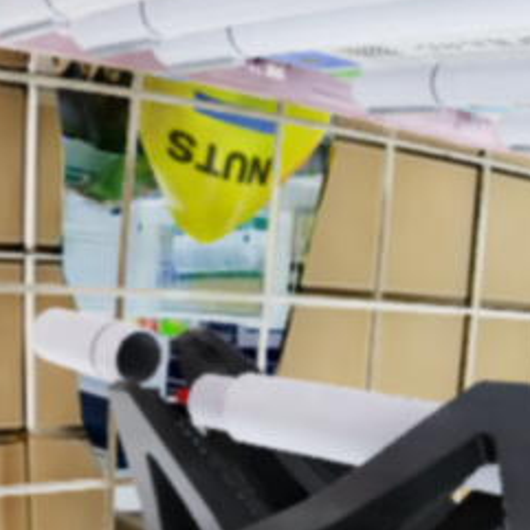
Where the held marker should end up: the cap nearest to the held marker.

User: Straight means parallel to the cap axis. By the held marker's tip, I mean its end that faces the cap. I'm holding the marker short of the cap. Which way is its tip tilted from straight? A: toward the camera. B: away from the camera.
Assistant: A

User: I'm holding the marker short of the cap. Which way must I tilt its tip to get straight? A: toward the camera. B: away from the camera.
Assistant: B

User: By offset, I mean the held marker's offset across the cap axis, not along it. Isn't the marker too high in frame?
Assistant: No

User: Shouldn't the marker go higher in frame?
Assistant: Yes

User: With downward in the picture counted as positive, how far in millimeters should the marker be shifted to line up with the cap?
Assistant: -5 mm

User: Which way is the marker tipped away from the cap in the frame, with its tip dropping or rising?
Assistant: dropping

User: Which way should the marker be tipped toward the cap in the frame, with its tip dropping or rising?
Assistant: rising

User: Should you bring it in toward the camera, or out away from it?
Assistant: Out away from it
